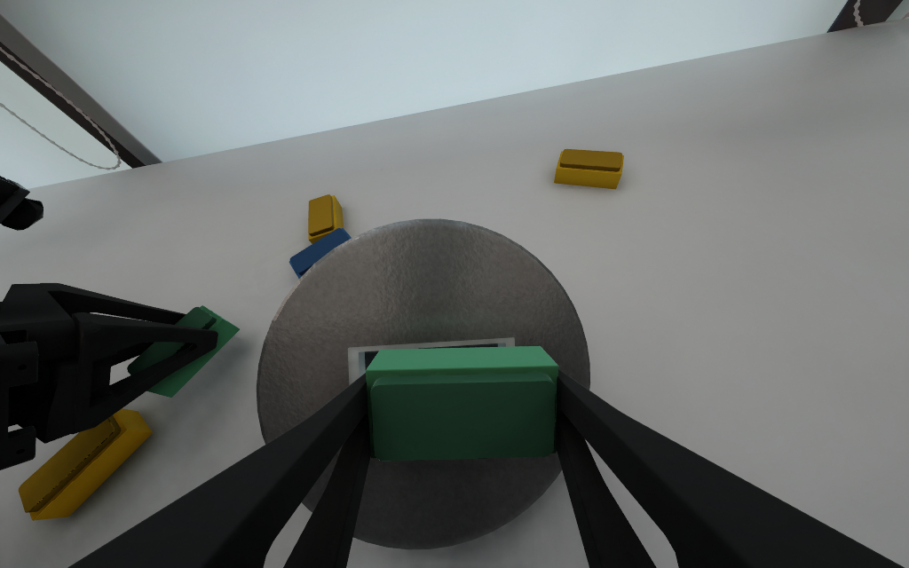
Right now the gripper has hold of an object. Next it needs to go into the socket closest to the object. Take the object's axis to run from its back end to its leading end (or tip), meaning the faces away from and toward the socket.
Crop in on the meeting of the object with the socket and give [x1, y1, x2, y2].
[340, 190, 650, 500]
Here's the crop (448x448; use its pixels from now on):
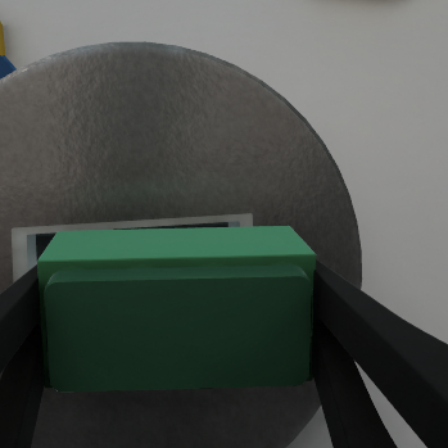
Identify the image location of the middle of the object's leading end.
(175, 282)
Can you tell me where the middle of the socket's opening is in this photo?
(138, 283)
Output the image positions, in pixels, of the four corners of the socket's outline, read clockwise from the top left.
(26, 234), (239, 221), (242, 328), (31, 349)
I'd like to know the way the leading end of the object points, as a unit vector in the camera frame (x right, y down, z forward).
[-0.02, -0.12, 0.99]
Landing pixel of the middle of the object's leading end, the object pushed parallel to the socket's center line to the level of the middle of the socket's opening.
(166, 262)
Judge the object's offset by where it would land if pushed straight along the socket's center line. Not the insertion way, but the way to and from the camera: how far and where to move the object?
3.9 mm farther from the camera
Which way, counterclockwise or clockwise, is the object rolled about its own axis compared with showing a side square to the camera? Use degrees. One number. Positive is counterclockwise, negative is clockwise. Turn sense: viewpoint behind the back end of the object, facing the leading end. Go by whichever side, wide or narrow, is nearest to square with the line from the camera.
-3
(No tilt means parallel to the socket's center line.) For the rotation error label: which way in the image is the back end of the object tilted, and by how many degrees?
Left, 8°
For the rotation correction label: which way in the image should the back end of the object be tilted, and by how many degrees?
Right, 8°
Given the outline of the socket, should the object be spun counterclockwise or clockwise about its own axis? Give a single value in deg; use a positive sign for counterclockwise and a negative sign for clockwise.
0
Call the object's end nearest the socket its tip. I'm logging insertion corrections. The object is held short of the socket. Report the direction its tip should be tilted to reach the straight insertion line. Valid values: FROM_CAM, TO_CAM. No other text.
FROM_CAM
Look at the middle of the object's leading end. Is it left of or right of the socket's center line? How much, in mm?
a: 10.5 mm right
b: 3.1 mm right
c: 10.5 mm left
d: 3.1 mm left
a
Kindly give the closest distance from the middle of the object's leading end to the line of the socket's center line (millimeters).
11.2 mm
